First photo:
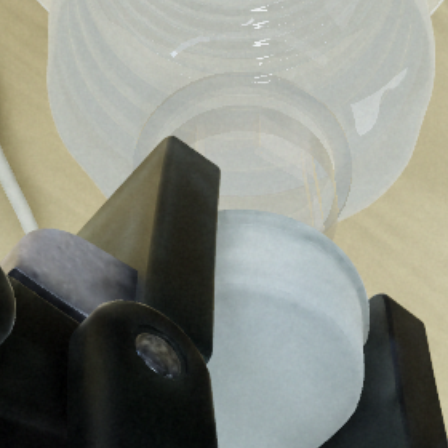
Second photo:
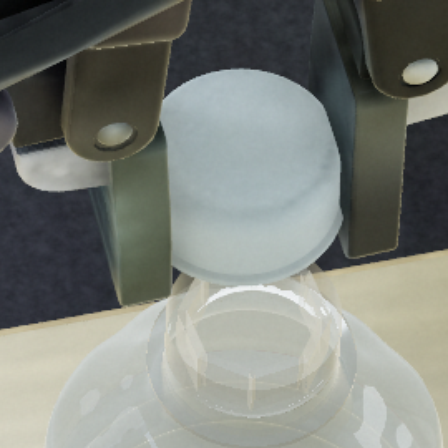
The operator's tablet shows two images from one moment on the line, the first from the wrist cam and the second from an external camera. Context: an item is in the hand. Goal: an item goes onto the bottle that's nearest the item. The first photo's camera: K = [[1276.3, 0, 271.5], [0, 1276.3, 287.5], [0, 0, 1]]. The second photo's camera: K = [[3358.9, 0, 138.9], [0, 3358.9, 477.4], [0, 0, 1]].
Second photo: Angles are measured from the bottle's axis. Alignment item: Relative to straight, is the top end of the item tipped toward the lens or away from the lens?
The top end is tipped 1.9° toward the lens.

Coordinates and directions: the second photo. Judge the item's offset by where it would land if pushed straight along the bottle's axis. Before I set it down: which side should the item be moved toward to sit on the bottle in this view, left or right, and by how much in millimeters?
Right, 2.8 millimeters

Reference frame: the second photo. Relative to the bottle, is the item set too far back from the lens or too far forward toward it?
Too far back from the lens, 1.4 mm.
